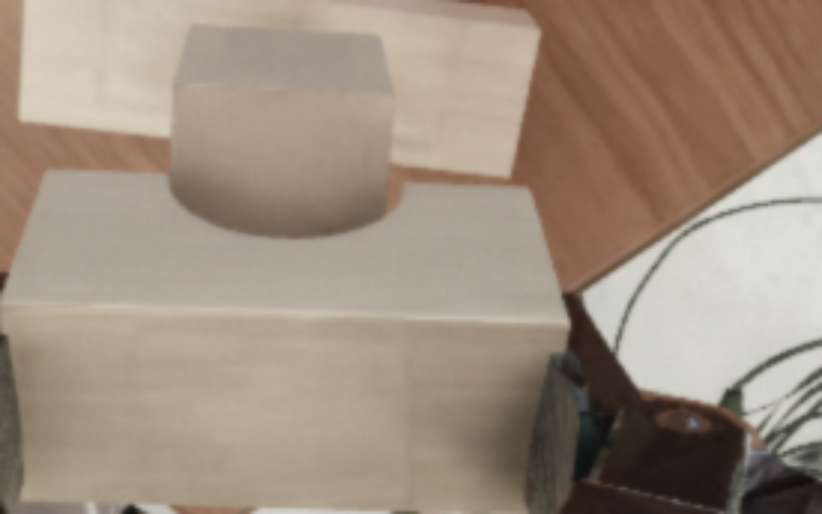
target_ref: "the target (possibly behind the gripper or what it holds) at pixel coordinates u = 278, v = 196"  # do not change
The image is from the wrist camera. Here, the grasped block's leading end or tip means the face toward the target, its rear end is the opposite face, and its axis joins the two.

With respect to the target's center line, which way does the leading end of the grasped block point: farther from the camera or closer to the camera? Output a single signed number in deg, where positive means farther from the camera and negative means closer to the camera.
-9
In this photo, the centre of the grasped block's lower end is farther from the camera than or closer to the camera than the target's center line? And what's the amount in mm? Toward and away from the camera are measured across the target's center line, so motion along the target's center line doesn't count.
8 mm farther
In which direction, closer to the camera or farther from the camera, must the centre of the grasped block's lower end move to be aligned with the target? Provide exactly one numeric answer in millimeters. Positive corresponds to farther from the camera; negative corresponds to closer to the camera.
-8
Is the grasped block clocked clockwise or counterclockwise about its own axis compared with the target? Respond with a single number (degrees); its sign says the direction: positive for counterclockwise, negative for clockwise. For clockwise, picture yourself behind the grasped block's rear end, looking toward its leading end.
1
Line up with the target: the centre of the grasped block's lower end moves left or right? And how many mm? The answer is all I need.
1 mm left
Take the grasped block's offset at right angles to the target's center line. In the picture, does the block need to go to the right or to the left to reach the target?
It needs to go to the left.
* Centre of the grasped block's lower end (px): (284, 270)
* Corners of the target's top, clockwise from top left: (168, 81), (398, 93), (379, 303), (165, 293)
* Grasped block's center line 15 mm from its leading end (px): (282, 342)
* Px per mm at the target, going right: 7.5
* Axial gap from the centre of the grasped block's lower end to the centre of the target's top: 5 mm
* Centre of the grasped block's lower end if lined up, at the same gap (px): (277, 212)
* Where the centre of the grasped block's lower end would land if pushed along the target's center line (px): (285, 253)
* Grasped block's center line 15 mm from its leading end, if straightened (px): (284, 326)
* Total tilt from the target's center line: 9 degrees
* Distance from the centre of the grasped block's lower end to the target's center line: 8 mm
